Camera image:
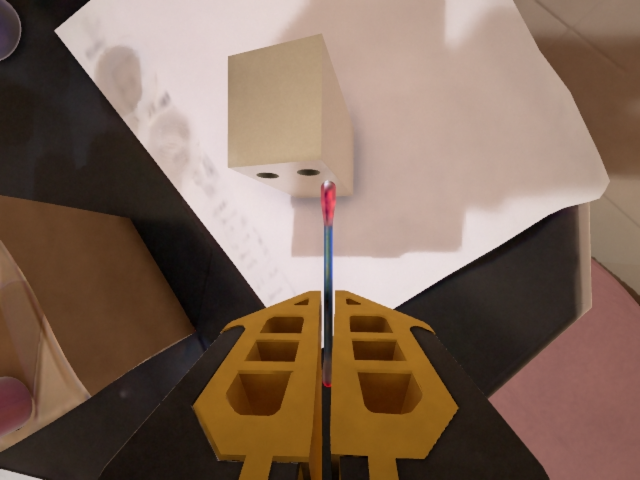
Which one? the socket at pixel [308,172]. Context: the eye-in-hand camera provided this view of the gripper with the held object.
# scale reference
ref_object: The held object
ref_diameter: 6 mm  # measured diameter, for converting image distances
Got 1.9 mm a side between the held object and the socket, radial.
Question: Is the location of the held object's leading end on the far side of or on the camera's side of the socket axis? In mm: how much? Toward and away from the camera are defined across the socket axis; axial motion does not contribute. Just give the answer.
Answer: Camera's side, 4.5 mm
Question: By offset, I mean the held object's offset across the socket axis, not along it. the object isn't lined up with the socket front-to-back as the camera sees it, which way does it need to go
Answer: back, away from the camera
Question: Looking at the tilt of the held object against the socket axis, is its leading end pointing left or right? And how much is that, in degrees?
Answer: 0°
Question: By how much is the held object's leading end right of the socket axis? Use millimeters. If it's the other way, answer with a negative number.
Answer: 7.9
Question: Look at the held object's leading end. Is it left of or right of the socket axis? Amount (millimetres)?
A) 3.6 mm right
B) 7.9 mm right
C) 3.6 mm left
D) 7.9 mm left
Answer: B
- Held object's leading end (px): [328, 180]
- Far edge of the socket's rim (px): [309, 175]
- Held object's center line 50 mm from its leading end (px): [328, 308]
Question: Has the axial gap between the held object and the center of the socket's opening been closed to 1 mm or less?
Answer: No
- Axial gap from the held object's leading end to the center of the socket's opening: 4.3 mm
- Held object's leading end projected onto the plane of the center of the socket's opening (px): [328, 169]
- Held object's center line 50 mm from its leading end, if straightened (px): [327, 308]
